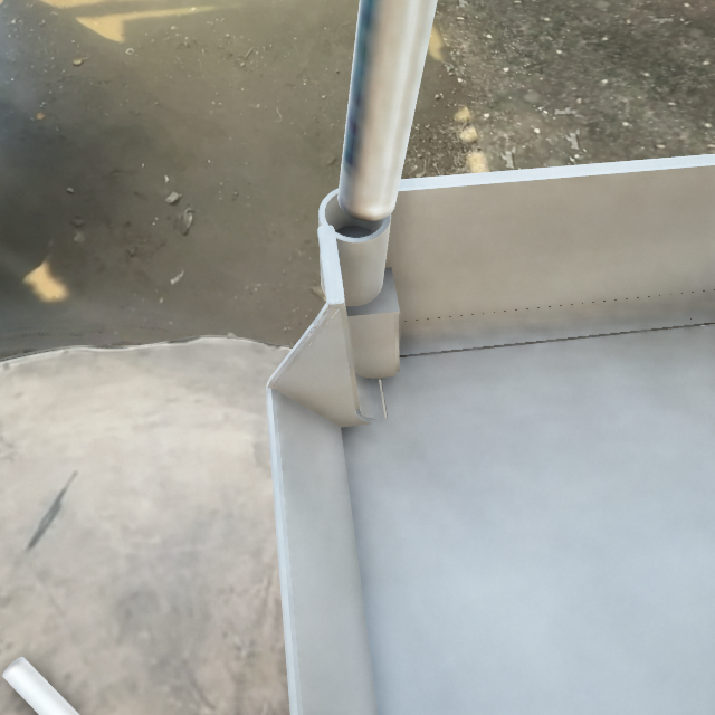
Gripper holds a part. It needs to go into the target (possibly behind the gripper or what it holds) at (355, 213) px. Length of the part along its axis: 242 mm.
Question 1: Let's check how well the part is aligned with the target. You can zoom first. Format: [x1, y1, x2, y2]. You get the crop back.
[220, 0, 540, 320]
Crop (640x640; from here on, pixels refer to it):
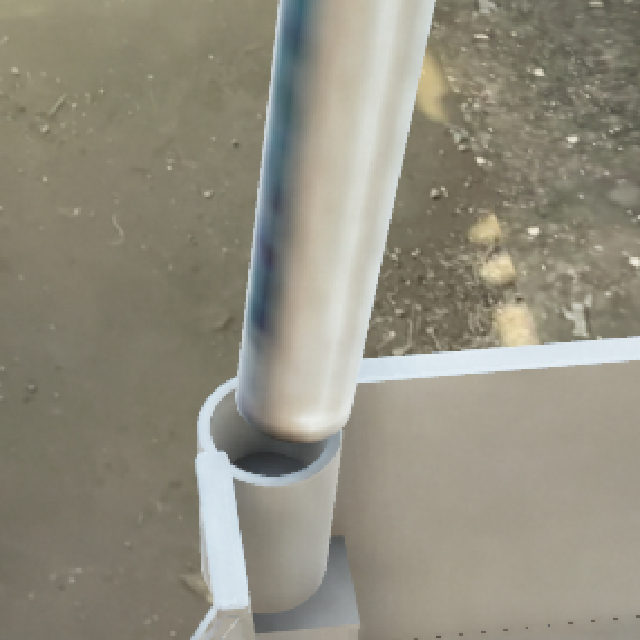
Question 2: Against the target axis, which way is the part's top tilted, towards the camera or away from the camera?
Away
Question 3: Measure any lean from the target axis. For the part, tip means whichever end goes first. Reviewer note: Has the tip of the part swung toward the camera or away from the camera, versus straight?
The tip has swung 10° toward the camera.
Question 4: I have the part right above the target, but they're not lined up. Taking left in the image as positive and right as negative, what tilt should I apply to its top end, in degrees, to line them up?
4°
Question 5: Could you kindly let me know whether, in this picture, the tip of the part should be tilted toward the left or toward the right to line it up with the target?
The tip should be tilted toward the right.
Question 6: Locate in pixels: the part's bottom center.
[293, 404]
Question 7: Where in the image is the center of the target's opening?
[270, 426]
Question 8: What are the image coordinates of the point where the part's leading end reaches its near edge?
[291, 444]
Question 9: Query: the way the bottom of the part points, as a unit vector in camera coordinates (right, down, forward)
[-0.11, 0.58, 0.81]
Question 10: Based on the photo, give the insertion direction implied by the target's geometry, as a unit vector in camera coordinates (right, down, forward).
[-0.03, 0.45, 0.89]
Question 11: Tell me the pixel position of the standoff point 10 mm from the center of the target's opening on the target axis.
[272, 372]
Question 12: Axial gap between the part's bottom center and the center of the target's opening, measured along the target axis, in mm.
4 mm
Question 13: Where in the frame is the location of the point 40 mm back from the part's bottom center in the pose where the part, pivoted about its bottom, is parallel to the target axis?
[312, 124]
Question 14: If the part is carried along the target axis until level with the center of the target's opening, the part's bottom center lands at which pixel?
[291, 425]
